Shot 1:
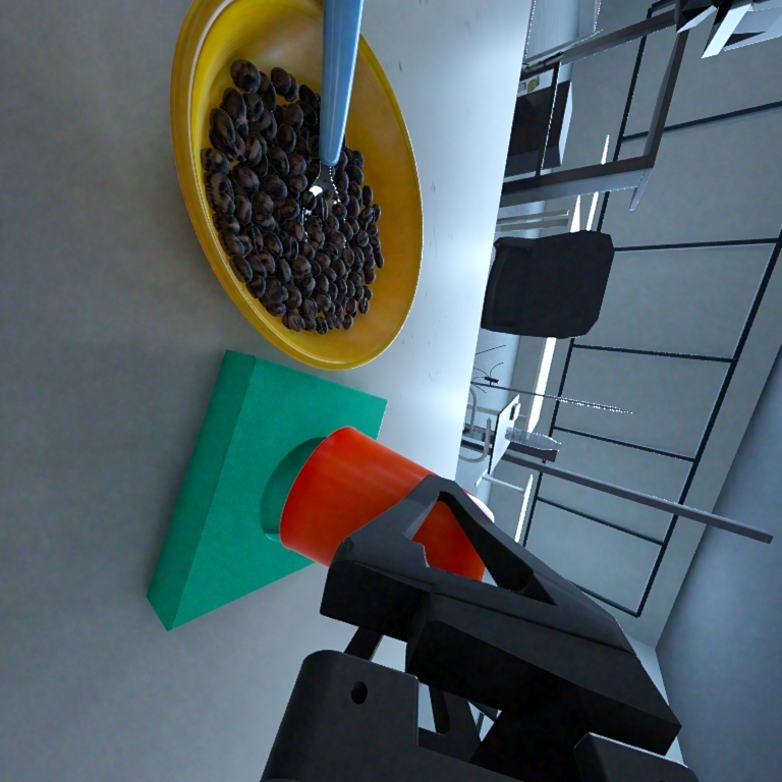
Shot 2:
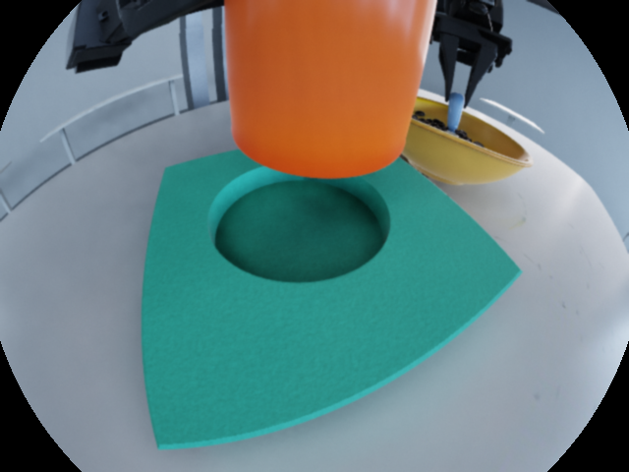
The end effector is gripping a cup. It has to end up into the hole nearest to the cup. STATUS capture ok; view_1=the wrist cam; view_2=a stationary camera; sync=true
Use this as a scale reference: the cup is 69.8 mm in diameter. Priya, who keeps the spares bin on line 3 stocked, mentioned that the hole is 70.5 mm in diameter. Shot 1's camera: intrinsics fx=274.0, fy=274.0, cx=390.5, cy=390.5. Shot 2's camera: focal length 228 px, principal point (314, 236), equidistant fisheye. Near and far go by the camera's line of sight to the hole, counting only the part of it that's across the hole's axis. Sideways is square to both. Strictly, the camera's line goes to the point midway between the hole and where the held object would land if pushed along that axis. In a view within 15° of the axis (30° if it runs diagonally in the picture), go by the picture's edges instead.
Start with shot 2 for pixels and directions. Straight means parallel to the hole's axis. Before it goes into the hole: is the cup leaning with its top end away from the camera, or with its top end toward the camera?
toward
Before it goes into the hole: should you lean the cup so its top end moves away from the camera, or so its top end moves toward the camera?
away
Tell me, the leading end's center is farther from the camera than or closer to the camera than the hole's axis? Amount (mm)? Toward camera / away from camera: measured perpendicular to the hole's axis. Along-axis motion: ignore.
22.5 mm farther
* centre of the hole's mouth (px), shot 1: (309, 488)
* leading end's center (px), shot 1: (325, 483)
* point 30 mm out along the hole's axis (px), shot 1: (342, 507)
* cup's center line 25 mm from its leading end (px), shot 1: (363, 503)
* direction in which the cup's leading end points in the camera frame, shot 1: [-0.89, -0.33, 0.30]
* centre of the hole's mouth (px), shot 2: (299, 203)
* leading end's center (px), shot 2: (319, 118)
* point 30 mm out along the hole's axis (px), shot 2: (299, 127)
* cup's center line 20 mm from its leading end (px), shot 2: (323, 73)
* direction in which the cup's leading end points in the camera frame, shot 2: [-0.05, 0.49, 0.87]
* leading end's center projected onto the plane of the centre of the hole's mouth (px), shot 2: (316, 174)
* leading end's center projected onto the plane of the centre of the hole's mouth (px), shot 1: (294, 467)
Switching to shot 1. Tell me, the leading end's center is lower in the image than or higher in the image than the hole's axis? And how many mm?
6.5 mm higher
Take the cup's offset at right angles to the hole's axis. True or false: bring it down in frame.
True
